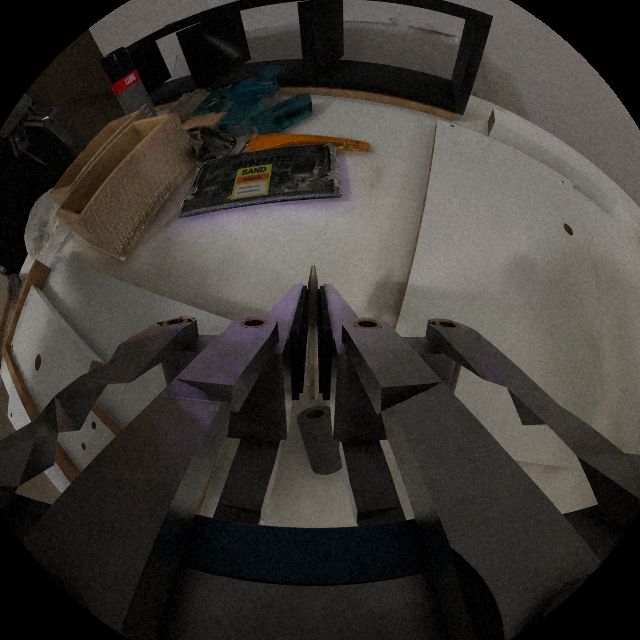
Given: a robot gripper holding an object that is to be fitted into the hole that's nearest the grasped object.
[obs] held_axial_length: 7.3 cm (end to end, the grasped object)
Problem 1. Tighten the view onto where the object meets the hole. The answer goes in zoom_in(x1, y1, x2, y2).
zoom_in(250, 340, 350, 440)
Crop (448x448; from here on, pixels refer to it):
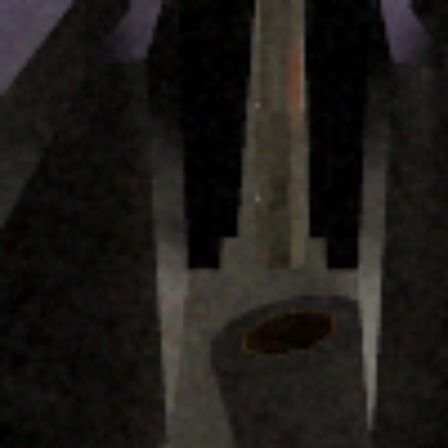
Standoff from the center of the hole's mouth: 11 mm
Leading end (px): (279, 260)
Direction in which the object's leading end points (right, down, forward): [-0.01, 0.99, 0.11]
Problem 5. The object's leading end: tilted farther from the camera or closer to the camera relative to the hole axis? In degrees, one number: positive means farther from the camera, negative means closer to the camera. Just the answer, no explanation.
2
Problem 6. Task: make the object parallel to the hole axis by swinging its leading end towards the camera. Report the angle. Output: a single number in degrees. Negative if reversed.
2
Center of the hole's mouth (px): (289, 332)
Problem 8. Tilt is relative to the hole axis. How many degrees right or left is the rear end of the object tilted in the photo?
13° right.
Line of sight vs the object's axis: 66°
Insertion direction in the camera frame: [0.22, 0.97, 0.10]
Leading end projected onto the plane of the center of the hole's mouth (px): (298, 333)
